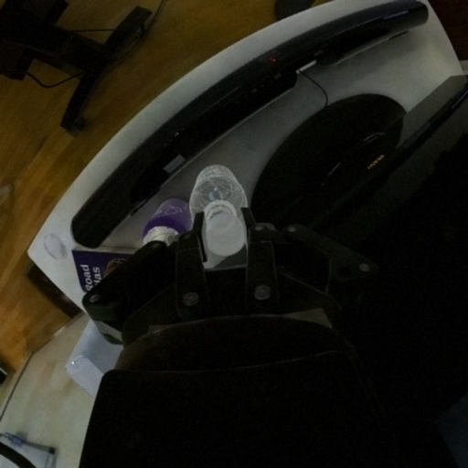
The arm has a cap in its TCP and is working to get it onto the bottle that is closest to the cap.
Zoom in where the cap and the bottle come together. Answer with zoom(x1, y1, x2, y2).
zoom(180, 170, 280, 270)
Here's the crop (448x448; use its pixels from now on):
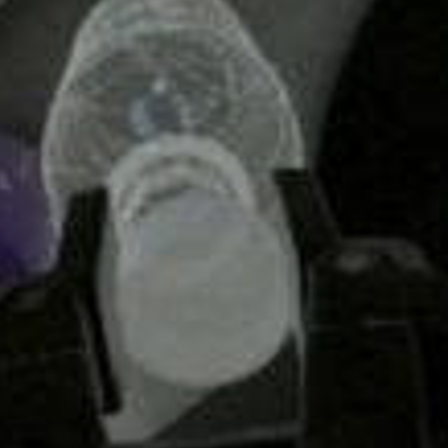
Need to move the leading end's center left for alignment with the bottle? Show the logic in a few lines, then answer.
Leading end at (201, 273), bottle at (181, 232)
Gap along the axis ≈ 30.4 mm
Pushed straight on, it lands at (192, 214)
Its miss has a component of 13.2 px right
Scale that way ≈ 5.12 px/mm
Offset = 13.2 / 5.12 = 2.6 mm
=> Yes
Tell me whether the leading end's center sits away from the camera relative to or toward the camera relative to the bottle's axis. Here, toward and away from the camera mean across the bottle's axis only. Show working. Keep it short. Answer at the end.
Leading end at (201, 273), bottle at (181, 232)
Gap along the axis ≈ 30.4 mm
Pushed straight on, it lands at (192, 214)
Its miss has a component of 16.2 px toward the camera
Scale that way ≈ 4.81 px/mm
Offset = 16.2 / 4.81 = 3.4 mm
=> Toward
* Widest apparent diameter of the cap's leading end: 174 px
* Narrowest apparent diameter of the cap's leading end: 155 px
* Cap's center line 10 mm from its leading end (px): (203, 301)
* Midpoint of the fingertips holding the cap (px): (196, 234)
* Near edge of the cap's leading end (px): (190, 193)
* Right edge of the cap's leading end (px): (288, 263)
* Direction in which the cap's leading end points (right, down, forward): [-0.06, -0.46, 0.89]
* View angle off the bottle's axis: 20°
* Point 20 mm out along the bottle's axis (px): (186, 270)
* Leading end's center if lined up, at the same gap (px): (189, 294)
